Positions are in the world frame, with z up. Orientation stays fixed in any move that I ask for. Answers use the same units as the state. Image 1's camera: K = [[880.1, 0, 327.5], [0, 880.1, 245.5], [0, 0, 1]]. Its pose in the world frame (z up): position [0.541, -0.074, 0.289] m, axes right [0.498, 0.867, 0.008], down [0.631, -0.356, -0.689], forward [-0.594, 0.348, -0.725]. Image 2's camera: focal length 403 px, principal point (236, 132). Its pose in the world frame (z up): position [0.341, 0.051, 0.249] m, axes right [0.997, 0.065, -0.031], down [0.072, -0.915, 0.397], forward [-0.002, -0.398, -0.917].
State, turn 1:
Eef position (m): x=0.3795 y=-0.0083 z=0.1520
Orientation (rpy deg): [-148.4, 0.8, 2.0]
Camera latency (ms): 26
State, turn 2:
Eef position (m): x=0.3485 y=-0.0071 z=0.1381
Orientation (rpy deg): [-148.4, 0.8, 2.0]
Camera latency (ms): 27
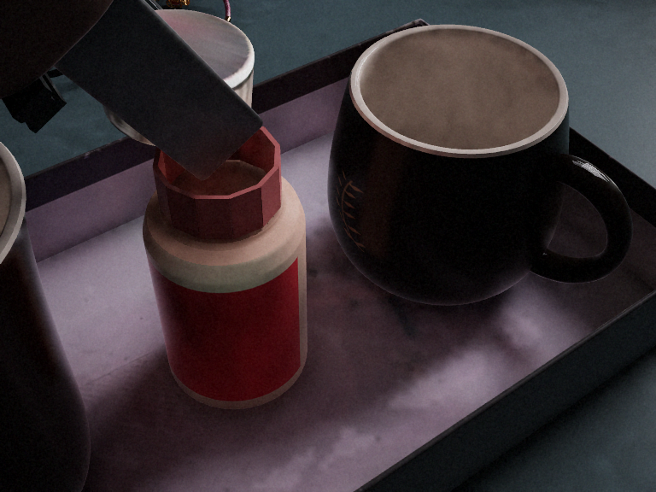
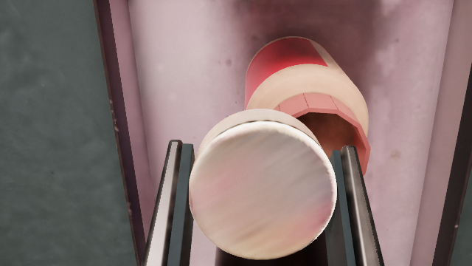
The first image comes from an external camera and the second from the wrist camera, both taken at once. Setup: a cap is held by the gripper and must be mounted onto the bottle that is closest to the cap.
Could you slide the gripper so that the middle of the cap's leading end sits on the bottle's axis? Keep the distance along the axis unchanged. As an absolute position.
x=0.3671 y=-0.0042 z=0.1381
